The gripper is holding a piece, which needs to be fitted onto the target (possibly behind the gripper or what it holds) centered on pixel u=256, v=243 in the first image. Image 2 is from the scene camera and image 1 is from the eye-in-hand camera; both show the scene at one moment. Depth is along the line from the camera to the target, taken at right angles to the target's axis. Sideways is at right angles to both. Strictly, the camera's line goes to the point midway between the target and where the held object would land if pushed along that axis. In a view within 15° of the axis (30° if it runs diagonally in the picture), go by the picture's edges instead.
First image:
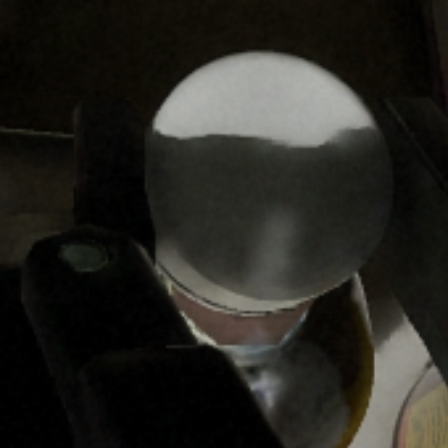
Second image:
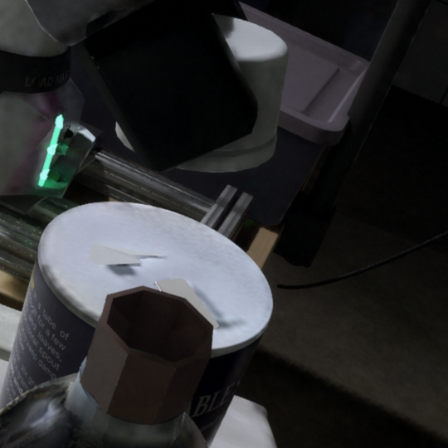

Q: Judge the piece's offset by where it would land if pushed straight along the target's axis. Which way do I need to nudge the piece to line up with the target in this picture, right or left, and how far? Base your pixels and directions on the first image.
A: Right, 5 mm

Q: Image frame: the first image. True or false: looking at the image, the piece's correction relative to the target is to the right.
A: True

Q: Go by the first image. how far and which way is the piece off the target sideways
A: 5 mm left

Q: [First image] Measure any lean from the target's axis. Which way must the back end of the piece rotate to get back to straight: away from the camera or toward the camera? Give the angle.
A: Away from the camera, 10°

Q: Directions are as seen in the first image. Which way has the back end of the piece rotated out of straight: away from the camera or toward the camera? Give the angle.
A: Toward the camera, 10°

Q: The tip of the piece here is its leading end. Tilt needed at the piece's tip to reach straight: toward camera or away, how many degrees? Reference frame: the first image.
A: Toward, 10°

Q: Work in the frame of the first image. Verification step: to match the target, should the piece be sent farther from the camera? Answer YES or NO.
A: YES

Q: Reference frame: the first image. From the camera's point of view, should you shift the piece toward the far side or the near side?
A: The far side

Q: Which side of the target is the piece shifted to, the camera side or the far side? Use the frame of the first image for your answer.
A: The camera side, 9 mm.

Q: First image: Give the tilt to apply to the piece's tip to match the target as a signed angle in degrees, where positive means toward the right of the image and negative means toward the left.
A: +6°

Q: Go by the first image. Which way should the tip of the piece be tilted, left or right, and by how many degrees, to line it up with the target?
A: Right, 6 degrees
